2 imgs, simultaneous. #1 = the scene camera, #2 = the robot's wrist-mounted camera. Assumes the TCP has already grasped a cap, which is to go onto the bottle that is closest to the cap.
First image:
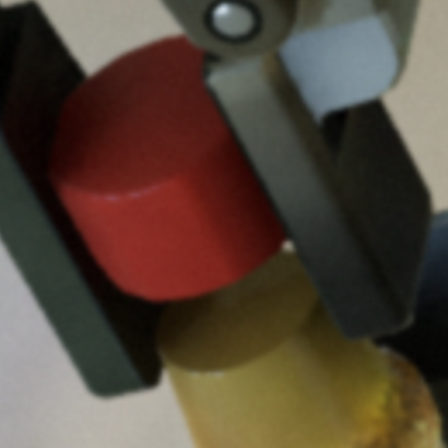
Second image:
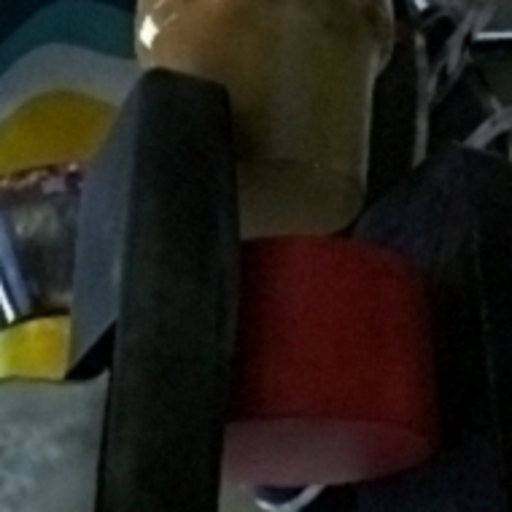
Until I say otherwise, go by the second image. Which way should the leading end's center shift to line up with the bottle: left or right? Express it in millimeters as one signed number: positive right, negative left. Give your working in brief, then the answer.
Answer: Leading end at [289, 293], bottle at [267, 206]
Gap along the axis ≈ 9.8 mm
Pushed straight on, it lands at [286, 193]
Its miss has a component of 20.0 px right
Scale that way ≈ 10.9 px/mm
Offset = 20.0 / 10.9 = 1.8 mm
=> -1.8
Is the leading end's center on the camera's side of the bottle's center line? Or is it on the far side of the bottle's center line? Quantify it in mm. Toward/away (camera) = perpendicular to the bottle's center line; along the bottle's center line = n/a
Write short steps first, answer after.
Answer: The second image: leading end at [289, 293], bottle at [267, 206]
The first image: leading end at [209, 218], bottle at [238, 309]
Let g be the gap along the axis, d the offset away from the second image's camera, and s the offset to the right in the second image
s ≈ 1.8 mm
In the second image it looks 7.5 mm out along the axis: 0.89 g + 0.45 d = 7.5
In the first image it looks 9.4 mm out along the axis: 0.81 g - 0.59 d - 0.02 s = 9.4
Solving: g = 9.7 mm, d = -2.6 mm
=> camera's side, 2.6 mm
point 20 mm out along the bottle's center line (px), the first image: [159, 166]
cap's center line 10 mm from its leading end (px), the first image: [169, 145]
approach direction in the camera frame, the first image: [0.38, 0.69, 0.61]
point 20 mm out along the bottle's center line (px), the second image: [269, 415]
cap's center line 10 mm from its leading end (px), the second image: [290, 403]
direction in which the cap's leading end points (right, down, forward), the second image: [-0.01, -0.85, 0.53]
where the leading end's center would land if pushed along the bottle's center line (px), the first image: [247, 287]
